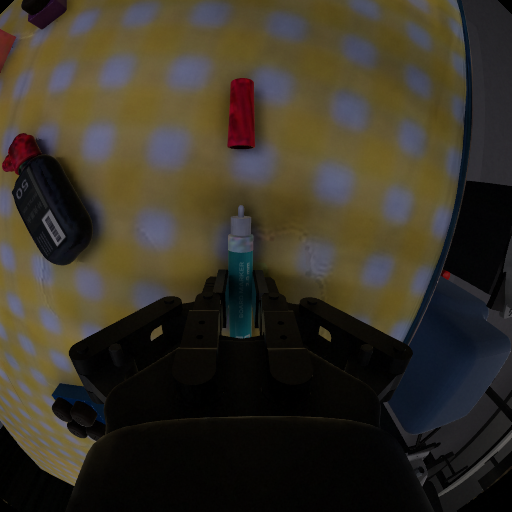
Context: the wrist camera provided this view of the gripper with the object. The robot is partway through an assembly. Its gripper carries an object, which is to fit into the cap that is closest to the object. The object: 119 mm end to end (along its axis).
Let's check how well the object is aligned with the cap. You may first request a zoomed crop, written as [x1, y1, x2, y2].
[140, 120, 320, 300]
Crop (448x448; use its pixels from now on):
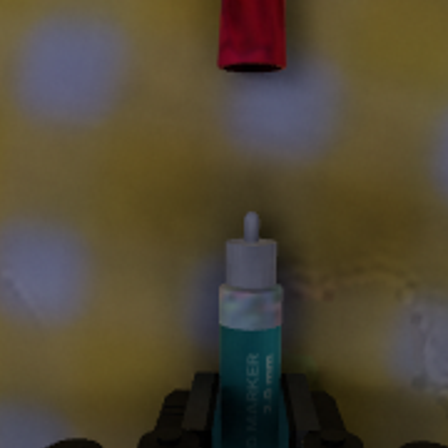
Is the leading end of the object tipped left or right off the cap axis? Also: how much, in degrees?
1° right
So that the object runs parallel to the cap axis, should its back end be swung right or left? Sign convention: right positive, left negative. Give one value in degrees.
+1
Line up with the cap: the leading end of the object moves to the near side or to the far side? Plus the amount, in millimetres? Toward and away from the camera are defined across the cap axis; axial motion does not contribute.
Unclear from this view: somewhere between 7.0 mm to the near side and 10.0 mm to the far side. I'd look again from closer, or from another side.
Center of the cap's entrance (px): [251, 67]
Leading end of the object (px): [251, 211]
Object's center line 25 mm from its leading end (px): [250, 312]
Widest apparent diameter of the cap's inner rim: 58 px
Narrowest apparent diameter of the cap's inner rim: 8 px
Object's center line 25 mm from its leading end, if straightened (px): [252, 312]
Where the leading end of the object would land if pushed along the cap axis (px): [251, 67]
